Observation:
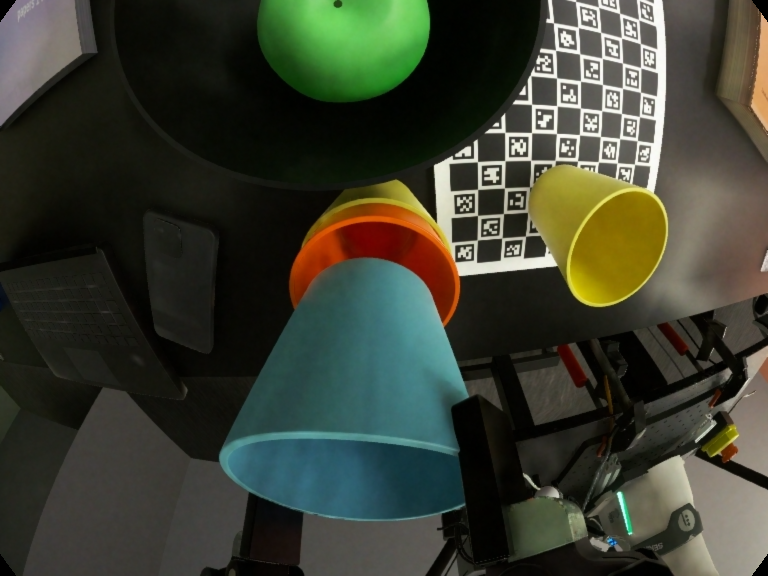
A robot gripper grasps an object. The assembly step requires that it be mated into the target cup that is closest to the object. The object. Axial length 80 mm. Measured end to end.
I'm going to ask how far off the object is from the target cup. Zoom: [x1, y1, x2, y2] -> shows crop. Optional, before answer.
[130, 146, 560, 576]
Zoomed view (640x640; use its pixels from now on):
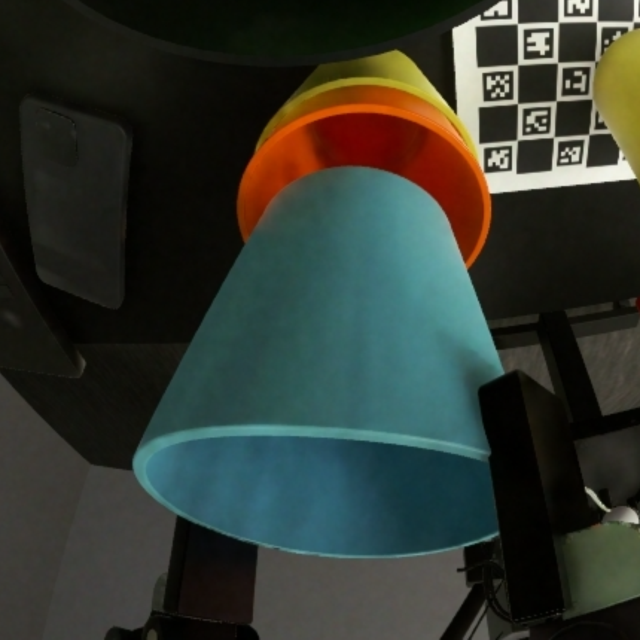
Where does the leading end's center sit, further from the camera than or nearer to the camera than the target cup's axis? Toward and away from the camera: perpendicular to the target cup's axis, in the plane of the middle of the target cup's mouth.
Further
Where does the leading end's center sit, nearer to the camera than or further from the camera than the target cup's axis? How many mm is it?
Further, 4 mm
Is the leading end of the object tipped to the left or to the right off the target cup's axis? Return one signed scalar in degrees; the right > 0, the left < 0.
+1
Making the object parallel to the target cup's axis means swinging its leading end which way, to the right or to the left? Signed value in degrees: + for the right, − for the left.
-1
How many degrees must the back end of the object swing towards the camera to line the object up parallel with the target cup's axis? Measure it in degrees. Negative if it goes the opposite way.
+2
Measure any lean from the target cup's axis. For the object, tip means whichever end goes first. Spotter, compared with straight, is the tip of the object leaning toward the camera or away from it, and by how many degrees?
Toward the camera, 2°
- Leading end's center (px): (355, 246)
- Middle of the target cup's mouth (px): (363, 224)
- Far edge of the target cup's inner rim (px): (360, 308)
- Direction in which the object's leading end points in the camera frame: [0.02, -0.60, 0.80]
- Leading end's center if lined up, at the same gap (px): (363, 236)
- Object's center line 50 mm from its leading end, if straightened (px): (349, 387)
